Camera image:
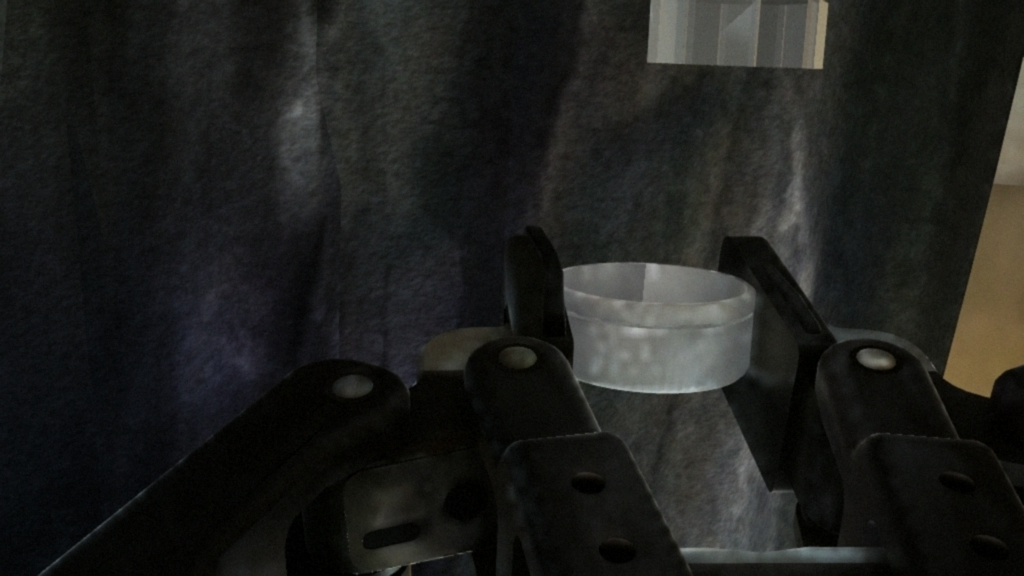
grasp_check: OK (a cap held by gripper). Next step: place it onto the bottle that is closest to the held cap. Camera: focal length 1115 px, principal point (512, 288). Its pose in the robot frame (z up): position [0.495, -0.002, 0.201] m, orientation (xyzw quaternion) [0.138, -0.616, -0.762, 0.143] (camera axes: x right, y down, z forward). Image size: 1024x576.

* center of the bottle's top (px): (735, 65)
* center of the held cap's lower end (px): (651, 281)
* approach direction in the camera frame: [0.03, -0.98, -0.20]
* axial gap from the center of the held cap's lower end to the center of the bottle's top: 30 mm
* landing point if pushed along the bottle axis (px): (664, 63)
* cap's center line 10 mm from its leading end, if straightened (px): (646, 351)
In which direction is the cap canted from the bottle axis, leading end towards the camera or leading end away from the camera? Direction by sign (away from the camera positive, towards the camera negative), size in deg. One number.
-1
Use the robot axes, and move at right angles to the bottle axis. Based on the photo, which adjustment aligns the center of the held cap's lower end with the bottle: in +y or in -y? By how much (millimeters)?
-y, 4 mm
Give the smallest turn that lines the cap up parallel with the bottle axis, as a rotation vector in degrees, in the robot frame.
[0, 0, 0]
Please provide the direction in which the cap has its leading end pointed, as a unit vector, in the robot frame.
[0.01, -0.01, -1.00]
